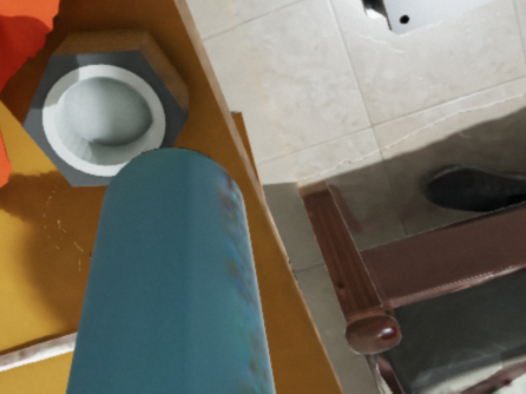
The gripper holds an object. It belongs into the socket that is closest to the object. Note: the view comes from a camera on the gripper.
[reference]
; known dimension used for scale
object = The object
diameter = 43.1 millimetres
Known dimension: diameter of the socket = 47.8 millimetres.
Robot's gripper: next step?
Tilt the object's back end 2° left and 6° closer to the camera, pivoting on its leading end. Shift the object 32 mm left and 20 mm farther from the camera. Then push it straight in.
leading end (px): x=173, y=195
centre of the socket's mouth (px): x=103, y=122
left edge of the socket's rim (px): x=54, y=112
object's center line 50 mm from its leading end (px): x=170, y=354
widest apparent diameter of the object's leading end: 122 px
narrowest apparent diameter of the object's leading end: 95 px
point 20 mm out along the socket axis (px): x=96, y=143
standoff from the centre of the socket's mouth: 74 mm
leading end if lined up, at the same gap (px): x=65, y=225
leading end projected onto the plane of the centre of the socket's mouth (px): x=177, y=99
